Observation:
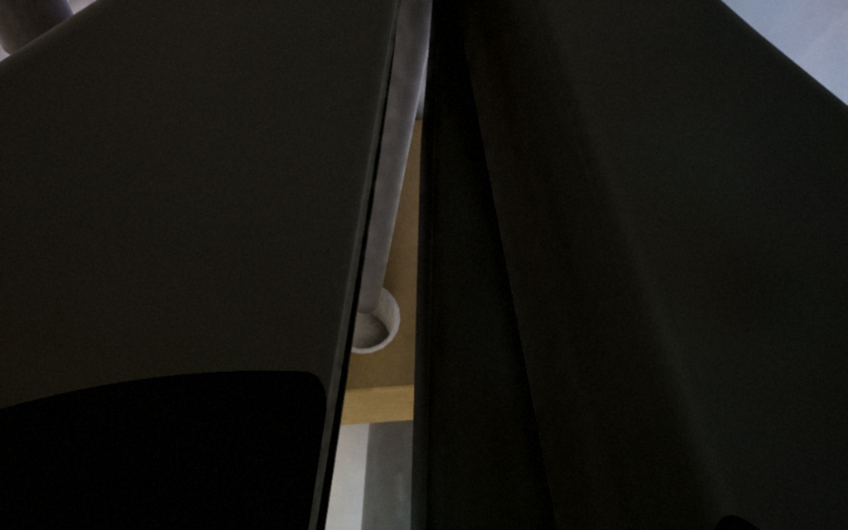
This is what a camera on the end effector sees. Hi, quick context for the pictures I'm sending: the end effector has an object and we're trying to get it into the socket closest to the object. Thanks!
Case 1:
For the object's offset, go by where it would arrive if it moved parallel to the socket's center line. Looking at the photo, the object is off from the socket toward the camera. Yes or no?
No
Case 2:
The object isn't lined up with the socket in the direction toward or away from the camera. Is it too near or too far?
Too far
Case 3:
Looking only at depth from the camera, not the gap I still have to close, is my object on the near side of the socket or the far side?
It's on the far side.
